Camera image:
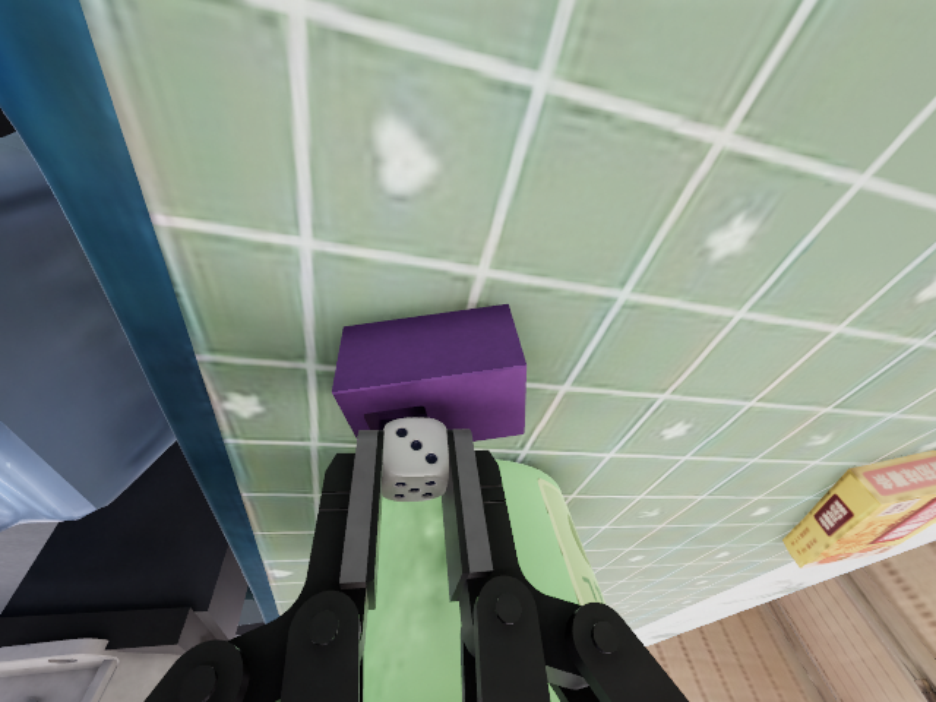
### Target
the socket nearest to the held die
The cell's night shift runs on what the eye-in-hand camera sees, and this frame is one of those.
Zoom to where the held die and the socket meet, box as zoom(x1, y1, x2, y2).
zoom(340, 370, 510, 540)
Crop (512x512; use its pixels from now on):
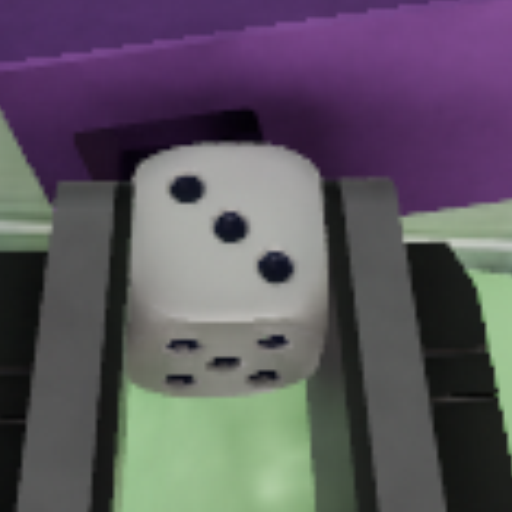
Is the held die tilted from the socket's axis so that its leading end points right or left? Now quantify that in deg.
0 degrees
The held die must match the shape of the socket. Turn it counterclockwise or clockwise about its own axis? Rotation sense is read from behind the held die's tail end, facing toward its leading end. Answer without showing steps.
counterclockwise
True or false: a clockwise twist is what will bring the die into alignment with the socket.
False
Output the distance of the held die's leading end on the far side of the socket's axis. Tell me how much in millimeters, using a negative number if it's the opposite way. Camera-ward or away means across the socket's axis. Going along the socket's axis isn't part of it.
-4
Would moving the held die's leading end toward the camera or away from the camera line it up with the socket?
away
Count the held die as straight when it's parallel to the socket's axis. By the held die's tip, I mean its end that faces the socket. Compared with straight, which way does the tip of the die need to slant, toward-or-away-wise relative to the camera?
Away from the camera
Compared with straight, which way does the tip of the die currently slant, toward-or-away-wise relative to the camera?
Toward the camera
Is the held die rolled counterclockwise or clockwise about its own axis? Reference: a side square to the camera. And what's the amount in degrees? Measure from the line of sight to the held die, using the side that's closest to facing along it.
4 degrees clockwise
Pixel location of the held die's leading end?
(223, 186)
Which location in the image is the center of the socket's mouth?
(181, 172)
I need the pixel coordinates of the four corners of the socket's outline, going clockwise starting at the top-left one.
(69, 133), (254, 106), (282, 207), (116, 232)
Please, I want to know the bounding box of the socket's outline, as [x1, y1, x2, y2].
[69, 106, 282, 232]
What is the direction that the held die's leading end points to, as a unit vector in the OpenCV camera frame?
[-0.10, -0.75, 0.65]
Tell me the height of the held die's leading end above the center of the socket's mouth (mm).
5
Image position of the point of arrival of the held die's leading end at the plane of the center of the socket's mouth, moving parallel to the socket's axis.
(222, 146)
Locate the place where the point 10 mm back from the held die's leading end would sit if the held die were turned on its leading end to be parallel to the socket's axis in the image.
(224, 279)
